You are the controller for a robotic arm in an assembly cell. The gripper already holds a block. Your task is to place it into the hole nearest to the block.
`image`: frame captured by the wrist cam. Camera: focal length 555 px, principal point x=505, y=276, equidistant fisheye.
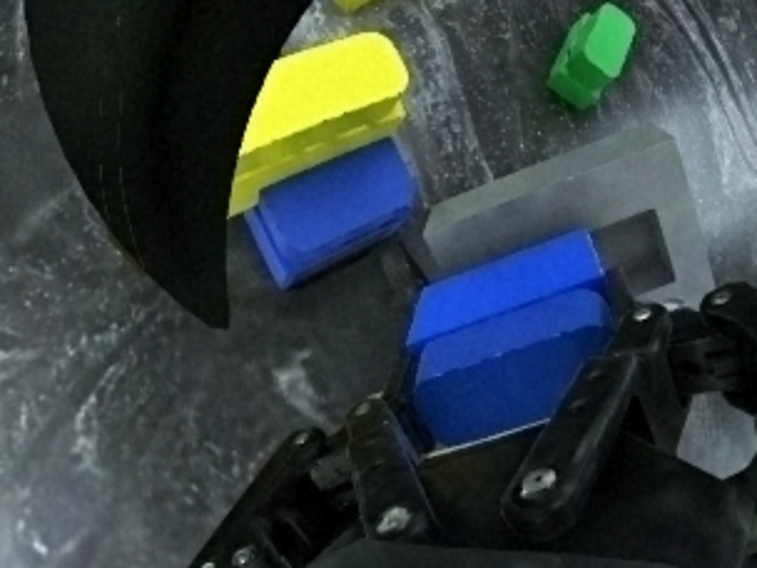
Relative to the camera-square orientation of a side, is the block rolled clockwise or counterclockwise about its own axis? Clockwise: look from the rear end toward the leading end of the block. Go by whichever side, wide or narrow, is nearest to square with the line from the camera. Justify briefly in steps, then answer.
Across its leading end, its midline runs from x=438, y=323 to x=599, y=265
Square to the camera, that would run from x=431, y=299 to x=603, y=291
So it's rolled about 19° counterclockwise
So: counterclockwise
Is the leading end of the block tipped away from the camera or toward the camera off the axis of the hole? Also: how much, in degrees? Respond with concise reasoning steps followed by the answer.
Leading end at x=517, y=295
50 mm back along its center line: x=520, y=375
If it were straight, that would be at x=523, y=376
The difference has a component of 1.5 px toward the camera
At about 2.85 px/mm, that's 1.5 / 2.85 = 0.5 mm
Its rear end leans asin(0.5 / 50) = 1° that way, so its leading end points away from the camera
So: away, 1°
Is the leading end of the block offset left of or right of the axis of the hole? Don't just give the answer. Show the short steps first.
Leading end at x=517, y=295, hole at x=587, y=275
Gap along the axis ≈ 8.7 mm
Pushed straight in, it lands at x=516, y=284
Its miss has a component of 71.3 px left
Scale that way ≈ 2.65 px/mm
Offset = 71.3 / 2.65 = 26.9 mm
So: left
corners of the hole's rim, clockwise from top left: x=492, y=268, x=654, y=207, x=676, y=280, x=524, y=337
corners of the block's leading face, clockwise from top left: x=420, y=288, x=585, y=227, x=612, y=301, x=456, y=356
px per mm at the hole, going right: 2.6
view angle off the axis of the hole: 27°
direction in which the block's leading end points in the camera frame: [0.00, -0.43, 0.90]
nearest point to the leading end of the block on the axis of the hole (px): x=591, y=285
